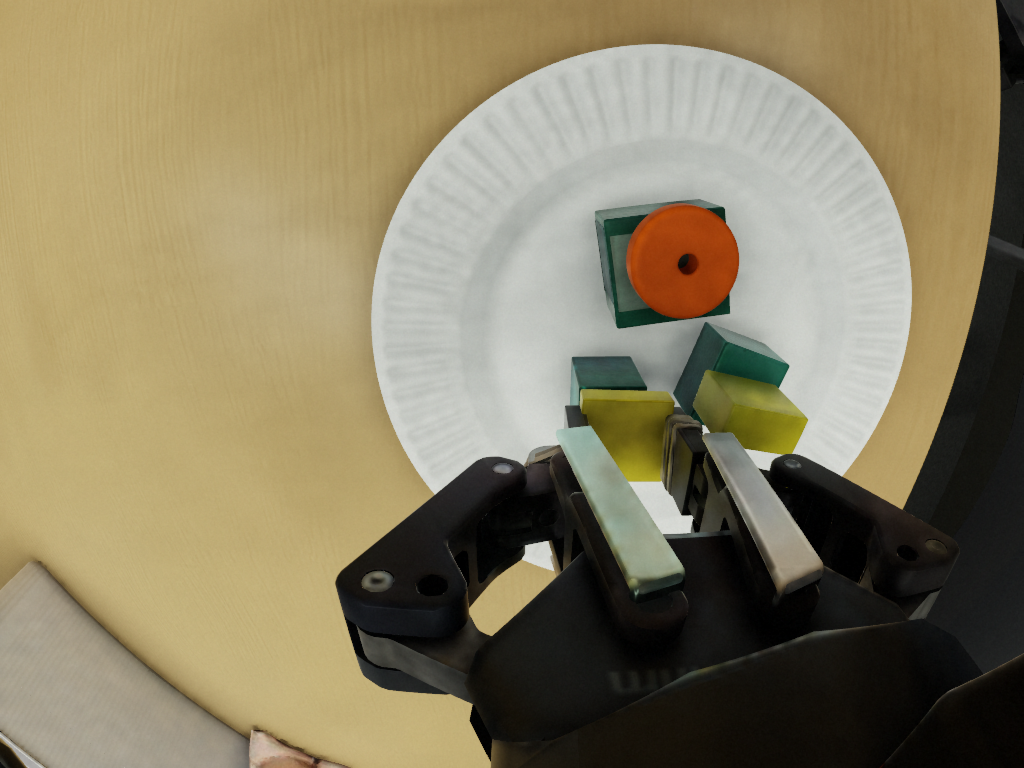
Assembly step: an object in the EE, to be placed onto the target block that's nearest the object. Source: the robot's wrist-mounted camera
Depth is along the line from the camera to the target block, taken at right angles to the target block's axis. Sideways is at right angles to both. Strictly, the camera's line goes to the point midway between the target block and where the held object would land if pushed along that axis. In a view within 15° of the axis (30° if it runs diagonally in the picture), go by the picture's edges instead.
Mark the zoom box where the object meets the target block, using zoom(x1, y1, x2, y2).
zoom(540, 320, 720, 500)
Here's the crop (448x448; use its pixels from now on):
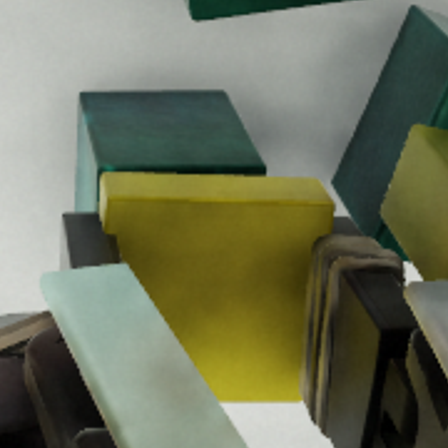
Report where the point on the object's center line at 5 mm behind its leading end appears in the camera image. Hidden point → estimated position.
[206, 291]
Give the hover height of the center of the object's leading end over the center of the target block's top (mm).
2.8 mm
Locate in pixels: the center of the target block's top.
[175, 277]
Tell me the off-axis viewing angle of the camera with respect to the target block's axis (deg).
33 deg
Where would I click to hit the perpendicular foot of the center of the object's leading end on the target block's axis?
[178, 287]
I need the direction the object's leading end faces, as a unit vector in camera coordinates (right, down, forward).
[0.04, -0.36, 0.93]
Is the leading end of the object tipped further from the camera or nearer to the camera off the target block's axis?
further
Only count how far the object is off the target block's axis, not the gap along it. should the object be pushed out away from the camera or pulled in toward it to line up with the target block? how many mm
pushed out away from the camera, 0.6 mm
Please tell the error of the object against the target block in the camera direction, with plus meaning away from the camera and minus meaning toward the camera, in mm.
-0.6 mm
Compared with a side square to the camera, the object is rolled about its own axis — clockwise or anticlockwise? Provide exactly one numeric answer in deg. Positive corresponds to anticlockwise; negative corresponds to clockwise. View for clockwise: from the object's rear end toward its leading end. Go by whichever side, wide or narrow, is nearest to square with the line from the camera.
-24
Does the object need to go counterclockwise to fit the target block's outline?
Yes
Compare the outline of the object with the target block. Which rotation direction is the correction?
Counterclockwise
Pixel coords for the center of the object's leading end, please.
[201, 275]
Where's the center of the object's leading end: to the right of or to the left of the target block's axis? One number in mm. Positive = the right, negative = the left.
3.6
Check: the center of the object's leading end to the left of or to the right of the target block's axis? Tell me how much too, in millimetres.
right, 3.6 mm
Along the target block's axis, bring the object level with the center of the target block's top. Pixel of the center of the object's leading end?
[197, 265]
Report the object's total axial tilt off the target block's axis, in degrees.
5 deg
